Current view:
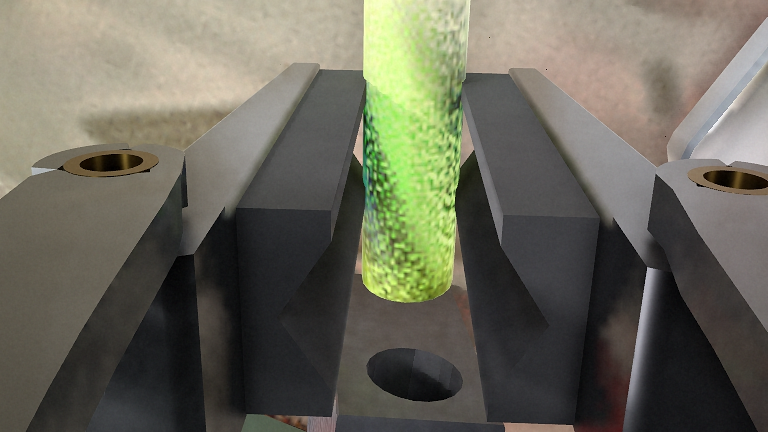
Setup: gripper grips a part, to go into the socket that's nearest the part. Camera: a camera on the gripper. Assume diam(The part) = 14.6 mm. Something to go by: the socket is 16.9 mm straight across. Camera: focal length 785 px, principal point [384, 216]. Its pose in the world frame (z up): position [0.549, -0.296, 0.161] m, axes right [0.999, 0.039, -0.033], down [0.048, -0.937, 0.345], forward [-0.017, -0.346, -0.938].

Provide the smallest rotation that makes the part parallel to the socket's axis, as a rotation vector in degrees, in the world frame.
[-4, 0, -7]
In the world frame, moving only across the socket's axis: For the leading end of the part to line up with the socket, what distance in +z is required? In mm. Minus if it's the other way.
-2.4
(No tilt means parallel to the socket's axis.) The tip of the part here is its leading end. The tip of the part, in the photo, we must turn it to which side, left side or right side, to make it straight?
left
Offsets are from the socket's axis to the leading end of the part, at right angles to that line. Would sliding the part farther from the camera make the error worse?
No
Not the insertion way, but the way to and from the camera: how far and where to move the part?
2.7 mm farther from the camera
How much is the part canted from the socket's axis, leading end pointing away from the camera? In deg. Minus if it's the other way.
4.9
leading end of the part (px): [407, 281]
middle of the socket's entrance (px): [414, 373]
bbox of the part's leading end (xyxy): [361, 260, 452, 305]
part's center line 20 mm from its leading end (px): [411, 166]
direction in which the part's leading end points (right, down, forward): [-0.02, 0.91, 0.42]
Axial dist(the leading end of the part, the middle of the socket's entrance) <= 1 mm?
no
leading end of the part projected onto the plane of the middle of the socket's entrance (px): [390, 377]
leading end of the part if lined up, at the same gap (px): [431, 279]
